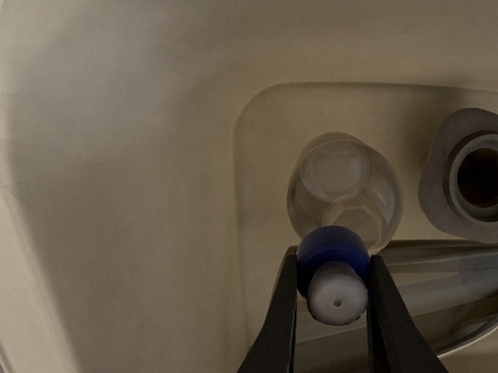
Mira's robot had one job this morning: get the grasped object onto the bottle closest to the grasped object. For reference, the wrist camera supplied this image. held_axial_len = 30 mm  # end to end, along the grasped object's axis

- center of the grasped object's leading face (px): (331, 259)
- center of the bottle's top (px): (355, 232)
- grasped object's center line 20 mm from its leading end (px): (335, 286)
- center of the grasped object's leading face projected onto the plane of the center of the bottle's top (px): (331, 256)

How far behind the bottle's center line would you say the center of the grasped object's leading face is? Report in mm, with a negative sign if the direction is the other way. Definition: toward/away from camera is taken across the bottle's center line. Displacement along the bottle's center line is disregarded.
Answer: +7.5

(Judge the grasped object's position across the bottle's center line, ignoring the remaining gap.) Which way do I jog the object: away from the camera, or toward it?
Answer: toward

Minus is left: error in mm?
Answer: -10.0 mm
